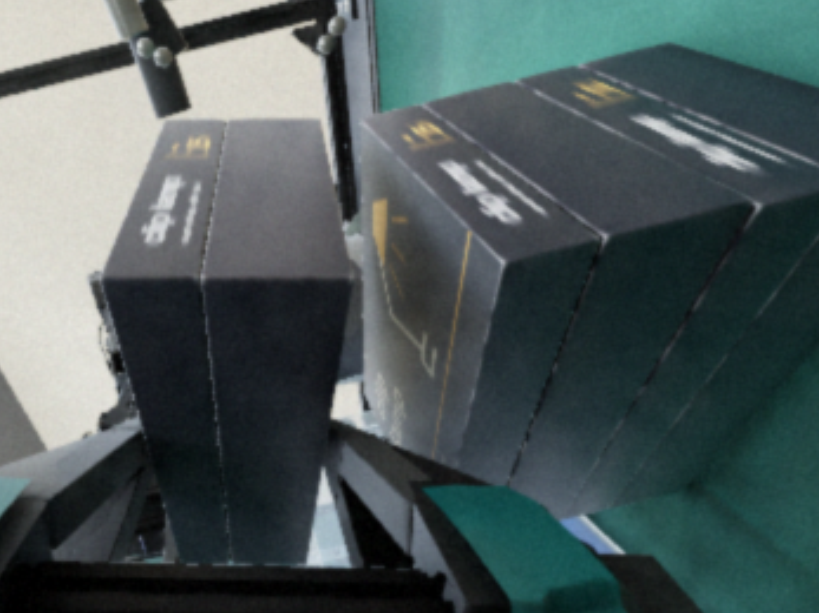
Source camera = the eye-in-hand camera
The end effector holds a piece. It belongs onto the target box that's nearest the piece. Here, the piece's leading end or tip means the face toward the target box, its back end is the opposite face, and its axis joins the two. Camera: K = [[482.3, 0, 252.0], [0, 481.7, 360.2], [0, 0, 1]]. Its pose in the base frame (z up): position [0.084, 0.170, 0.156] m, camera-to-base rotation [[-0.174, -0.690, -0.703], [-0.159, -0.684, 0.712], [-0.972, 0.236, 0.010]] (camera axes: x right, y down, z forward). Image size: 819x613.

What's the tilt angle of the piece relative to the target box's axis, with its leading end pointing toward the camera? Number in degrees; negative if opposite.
0
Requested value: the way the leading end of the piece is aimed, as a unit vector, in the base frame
[-0.16, -0.18, -0.97]
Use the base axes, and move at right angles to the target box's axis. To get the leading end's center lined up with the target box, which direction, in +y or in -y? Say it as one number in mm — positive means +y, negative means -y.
-2.6
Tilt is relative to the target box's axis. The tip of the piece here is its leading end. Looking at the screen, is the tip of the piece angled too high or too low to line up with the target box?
Too low
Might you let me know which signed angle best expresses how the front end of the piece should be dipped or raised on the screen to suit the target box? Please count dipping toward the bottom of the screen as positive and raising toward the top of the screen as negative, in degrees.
-14°
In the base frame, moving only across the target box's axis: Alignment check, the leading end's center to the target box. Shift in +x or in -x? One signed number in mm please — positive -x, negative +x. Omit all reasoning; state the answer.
4.3
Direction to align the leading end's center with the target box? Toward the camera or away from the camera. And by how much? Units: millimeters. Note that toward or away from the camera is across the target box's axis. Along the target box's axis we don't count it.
Unclear from this view: somewhere between 7.0 mm toward and 6.0 mm away. A closer look or another angle would help.
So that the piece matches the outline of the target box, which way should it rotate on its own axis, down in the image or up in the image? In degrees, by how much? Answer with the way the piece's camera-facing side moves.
0°
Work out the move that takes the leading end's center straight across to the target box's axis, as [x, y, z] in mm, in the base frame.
[-4.3, -2.6, 0.0]
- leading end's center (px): [312, 366]
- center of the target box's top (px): [401, 358]
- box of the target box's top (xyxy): [359, 117, 501, 555]
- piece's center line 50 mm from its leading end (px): [176, 365]
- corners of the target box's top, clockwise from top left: [359, 117], [501, 263], [435, 555], [364, 393]
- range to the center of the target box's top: 18.5 cm
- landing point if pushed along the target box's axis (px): [398, 345]
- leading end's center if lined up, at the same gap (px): [315, 379]
